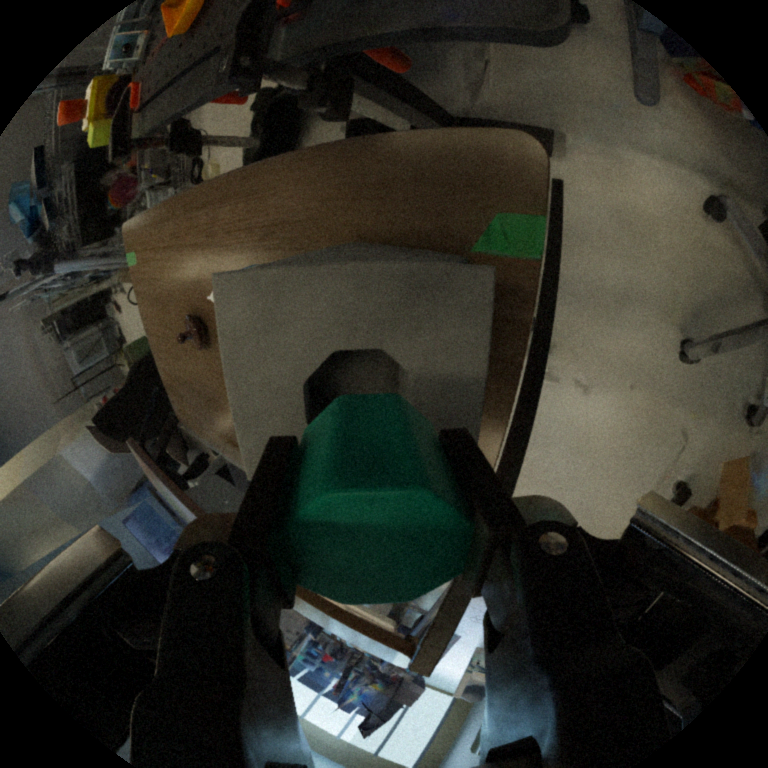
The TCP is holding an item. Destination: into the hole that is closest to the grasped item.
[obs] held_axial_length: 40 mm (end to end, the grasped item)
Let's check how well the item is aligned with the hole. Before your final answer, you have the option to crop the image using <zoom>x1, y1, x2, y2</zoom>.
<zoom>170, 280, 510, 620</zoom>
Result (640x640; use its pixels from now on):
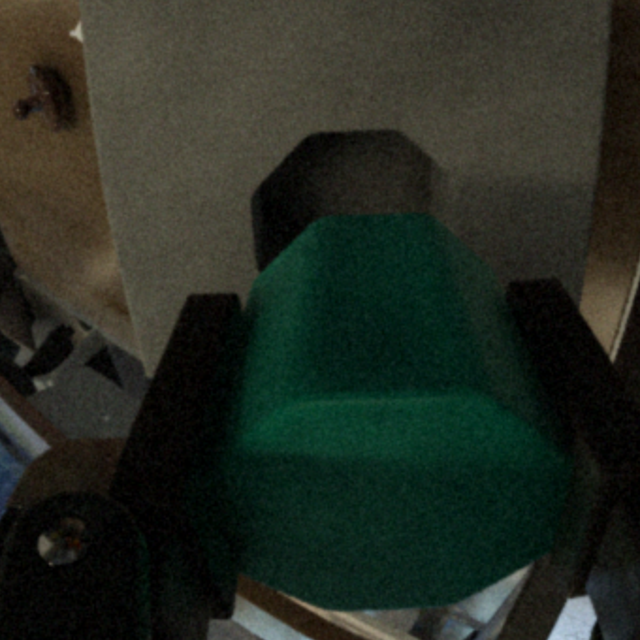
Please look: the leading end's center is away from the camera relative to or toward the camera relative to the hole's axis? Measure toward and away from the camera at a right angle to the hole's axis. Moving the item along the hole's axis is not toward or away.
Away
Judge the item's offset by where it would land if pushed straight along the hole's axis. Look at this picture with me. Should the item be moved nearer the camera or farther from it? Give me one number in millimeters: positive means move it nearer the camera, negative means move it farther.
+3 mm
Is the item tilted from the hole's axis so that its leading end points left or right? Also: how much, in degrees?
Right, 5°
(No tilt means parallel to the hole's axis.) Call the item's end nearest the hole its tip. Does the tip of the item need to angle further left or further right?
Further left
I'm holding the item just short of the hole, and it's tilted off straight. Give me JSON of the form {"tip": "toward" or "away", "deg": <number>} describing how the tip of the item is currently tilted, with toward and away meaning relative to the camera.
{"tip": "away", "deg": 2}
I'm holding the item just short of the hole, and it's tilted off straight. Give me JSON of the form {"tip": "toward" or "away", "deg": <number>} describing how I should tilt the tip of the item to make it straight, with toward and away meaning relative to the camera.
{"tip": "toward", "deg": 2}
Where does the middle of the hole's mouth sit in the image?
x=355, y=228
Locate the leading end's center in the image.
x=375, y=322
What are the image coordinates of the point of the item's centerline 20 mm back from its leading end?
x=381, y=406
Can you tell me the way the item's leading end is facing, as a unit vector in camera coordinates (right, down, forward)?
[-0.08, -0.35, 0.93]
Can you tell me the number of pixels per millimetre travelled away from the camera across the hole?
4.6
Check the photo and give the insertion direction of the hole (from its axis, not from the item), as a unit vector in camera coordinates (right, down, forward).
[-0.16, -0.36, 0.92]
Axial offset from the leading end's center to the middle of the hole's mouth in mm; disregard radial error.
29 mm
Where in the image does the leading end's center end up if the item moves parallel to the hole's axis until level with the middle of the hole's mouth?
x=357, y=243
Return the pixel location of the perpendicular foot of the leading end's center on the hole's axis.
x=373, y=305
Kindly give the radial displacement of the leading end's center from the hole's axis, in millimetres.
3 mm
